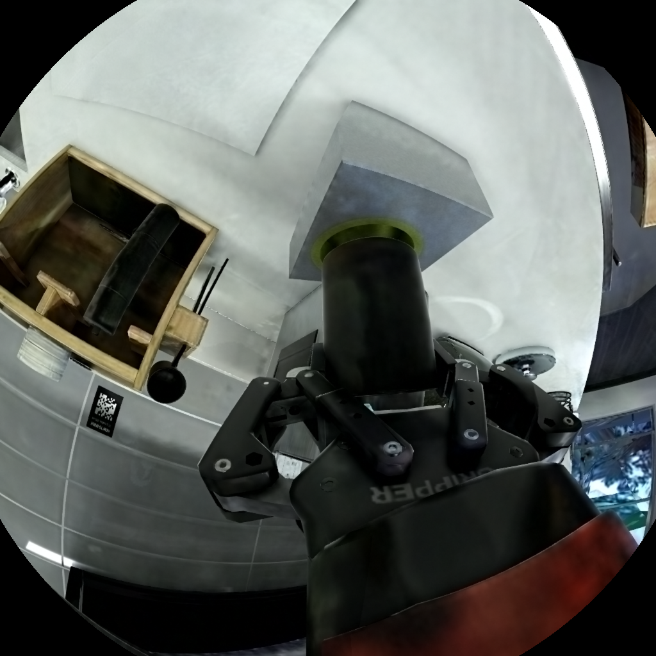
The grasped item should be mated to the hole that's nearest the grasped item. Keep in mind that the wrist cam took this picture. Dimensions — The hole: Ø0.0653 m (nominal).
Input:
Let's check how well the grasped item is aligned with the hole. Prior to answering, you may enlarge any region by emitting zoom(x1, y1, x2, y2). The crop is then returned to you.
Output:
zoom(210, 110, 490, 390)
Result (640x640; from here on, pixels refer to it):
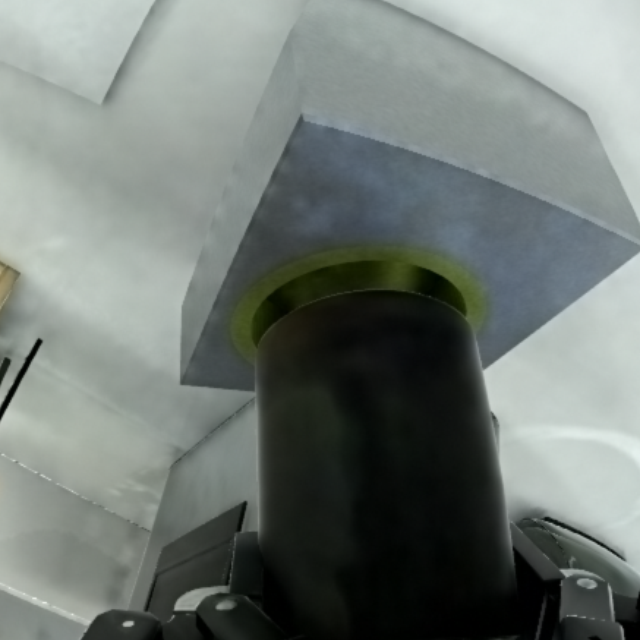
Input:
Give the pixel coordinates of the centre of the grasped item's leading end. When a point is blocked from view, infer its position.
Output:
(365, 350)
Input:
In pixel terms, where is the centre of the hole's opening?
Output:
(359, 328)
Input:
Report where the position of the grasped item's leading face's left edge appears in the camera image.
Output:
(257, 363)
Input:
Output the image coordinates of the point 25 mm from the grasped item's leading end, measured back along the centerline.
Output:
(374, 430)
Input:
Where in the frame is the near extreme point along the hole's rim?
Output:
(349, 261)
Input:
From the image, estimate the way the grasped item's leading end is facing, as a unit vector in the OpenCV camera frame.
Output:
[-0.04, -0.96, 0.29]
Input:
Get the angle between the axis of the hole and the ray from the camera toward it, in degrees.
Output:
58
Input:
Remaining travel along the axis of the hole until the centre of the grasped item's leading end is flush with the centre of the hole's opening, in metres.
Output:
0.009 m
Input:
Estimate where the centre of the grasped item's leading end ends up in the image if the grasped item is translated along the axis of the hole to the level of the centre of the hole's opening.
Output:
(361, 323)
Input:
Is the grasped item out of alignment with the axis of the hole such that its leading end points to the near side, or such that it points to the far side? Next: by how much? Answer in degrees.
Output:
1° to the far side
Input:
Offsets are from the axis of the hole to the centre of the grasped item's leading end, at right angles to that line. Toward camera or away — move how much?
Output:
3 mm away from the camera.
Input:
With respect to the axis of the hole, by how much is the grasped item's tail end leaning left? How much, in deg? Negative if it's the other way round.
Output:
0
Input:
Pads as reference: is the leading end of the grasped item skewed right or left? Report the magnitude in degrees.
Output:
0°
